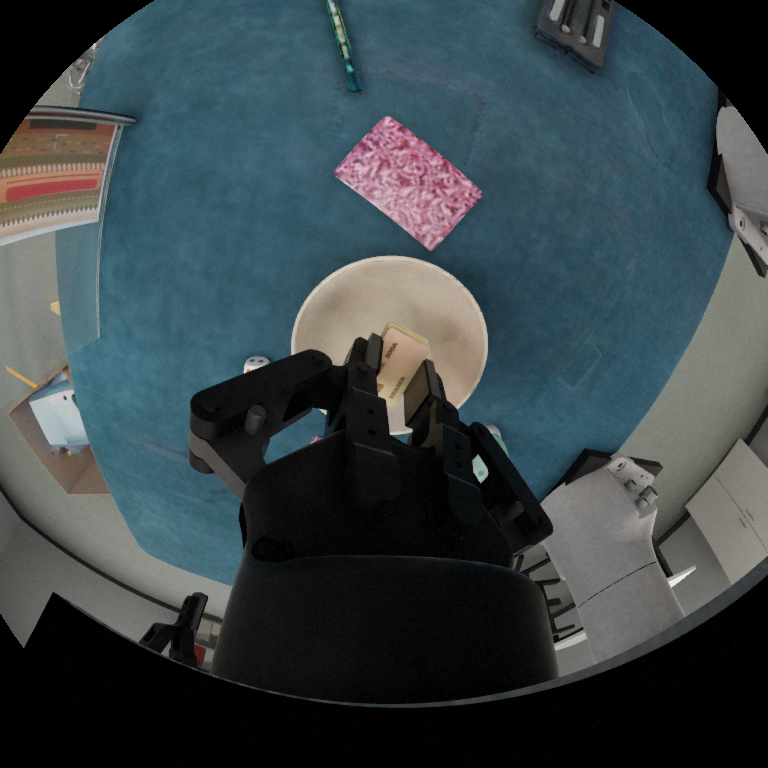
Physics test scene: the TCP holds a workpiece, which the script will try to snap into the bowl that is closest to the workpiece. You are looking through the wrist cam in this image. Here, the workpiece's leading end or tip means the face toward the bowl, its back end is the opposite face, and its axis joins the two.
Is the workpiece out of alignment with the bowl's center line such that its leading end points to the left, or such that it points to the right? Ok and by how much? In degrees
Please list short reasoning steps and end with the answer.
Leading end at [391, 360]
10 mm back along its center line: [392, 368]
If it were straight, that would be at [392, 368]
The difference has a component of 0.6 px to the left
At about 1.86 px/mm, that's 0.6 / 1.86 = 0.3 mm
Its back end leans asin(0.3 / 10) = 2° that way, so its leading end points to the right
Answer: 2 degrees right

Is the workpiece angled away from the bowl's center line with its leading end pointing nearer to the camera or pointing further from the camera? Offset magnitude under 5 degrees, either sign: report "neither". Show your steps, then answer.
Leading end at [391, 360]
10 mm back along its center line: [392, 368]
If it were straight, that would be at [392, 368]
The difference has a component of 0.6 px nearer to the camera
At about 1.64 px/mm, that's 0.6 / 1.64 = 0.4 mm
Its back end leans asin(0.4 / 10) = 2° that way, so its leading end points further from the camera
Answer: neither

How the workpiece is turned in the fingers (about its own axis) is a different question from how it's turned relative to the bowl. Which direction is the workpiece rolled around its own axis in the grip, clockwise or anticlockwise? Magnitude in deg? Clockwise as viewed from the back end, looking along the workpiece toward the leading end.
0 degrees

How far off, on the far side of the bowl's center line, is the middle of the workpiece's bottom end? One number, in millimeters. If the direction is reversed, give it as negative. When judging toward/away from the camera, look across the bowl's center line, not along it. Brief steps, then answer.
Leading end at [391, 360], bowl at [390, 358]
Gap along the axis ≈ 2.4 mm
Pushed straight in, it lands at [391, 358]
Its miss has a component of 0.6 px further from the camera
Scale that way ≈ 1.56 px/mm
Offset = 0.6 / 1.56 = 0.4 mm
Answer: 0.4

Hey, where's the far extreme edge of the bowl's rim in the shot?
[398, 432]

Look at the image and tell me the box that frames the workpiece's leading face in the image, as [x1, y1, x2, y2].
[356, 318, 430, 397]

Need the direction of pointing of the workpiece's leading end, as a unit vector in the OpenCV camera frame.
[0.01, -0.49, 0.87]

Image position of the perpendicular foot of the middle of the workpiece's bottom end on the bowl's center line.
[391, 359]
